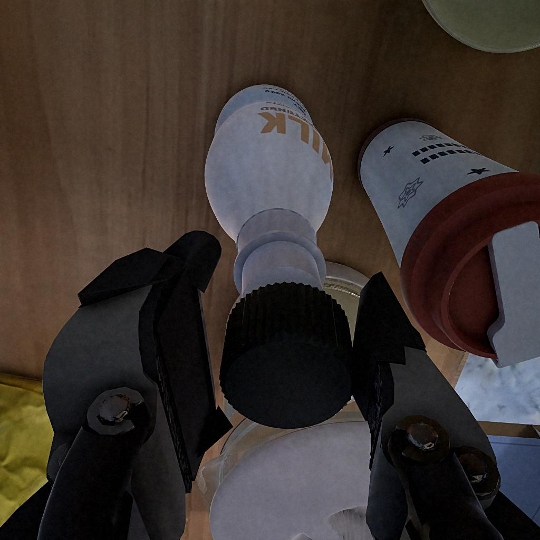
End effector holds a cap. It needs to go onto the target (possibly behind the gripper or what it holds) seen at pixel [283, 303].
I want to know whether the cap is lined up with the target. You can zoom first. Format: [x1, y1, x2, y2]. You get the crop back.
[180, 130, 490, 440]
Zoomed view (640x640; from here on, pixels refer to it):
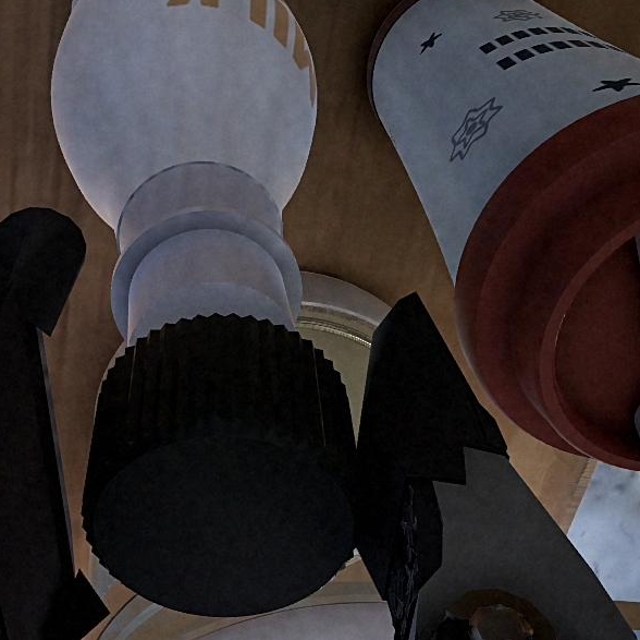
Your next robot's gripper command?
Tilt the cap's back end 4° to the right and 4° toward the viewer, pivoting on its leading end. Move the cap 8.0 mm away from the viewer. Then slide it straight on.
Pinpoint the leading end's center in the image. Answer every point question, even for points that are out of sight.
(222, 414)
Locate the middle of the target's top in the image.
(213, 357)
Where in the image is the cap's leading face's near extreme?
(210, 312)
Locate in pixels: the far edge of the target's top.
(221, 426)
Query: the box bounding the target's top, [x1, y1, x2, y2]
[127, 281, 299, 426]
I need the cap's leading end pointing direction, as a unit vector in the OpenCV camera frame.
[0.03, -0.56, 0.83]
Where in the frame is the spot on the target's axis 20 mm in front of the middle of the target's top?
(222, 439)
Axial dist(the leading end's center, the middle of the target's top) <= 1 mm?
No
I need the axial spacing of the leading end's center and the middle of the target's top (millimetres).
25.2
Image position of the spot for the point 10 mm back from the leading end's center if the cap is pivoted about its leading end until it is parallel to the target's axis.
(228, 465)
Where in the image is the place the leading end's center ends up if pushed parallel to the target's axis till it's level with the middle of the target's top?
(210, 312)
